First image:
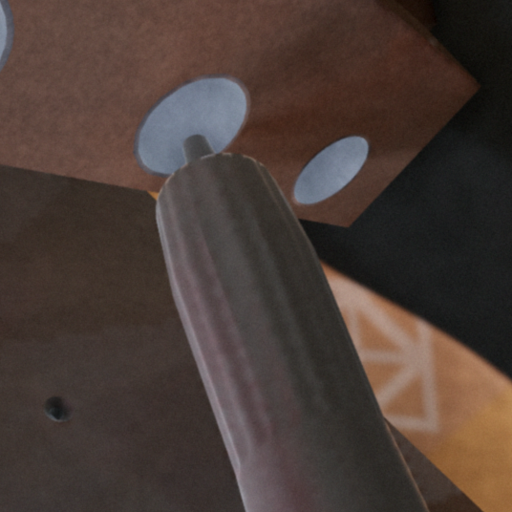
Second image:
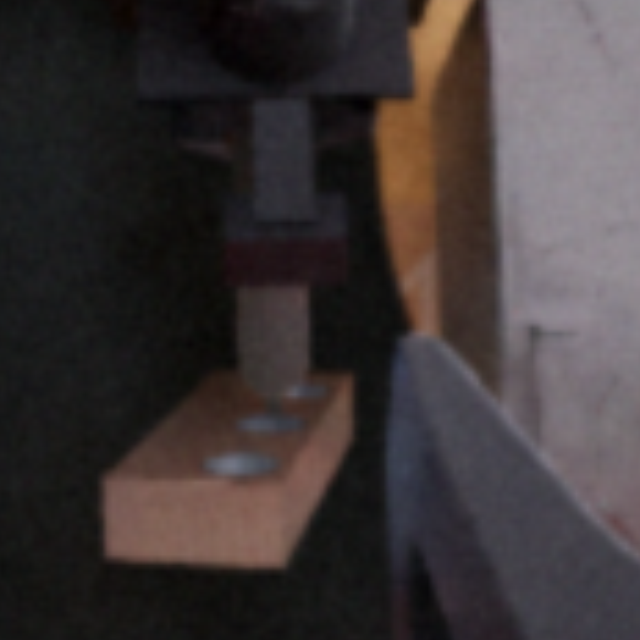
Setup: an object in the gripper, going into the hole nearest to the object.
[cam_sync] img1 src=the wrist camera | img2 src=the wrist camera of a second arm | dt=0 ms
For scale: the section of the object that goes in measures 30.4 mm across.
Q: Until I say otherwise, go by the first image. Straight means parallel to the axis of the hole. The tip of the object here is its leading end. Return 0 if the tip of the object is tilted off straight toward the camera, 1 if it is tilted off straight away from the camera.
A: 1
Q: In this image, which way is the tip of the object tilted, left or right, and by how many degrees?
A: Right, 11 degrees
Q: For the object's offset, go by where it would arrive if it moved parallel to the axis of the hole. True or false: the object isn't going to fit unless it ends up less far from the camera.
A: False
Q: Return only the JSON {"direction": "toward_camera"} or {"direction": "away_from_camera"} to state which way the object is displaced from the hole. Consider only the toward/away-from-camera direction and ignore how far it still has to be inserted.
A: {"direction": "toward_camera"}
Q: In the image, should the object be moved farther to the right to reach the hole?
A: Yes
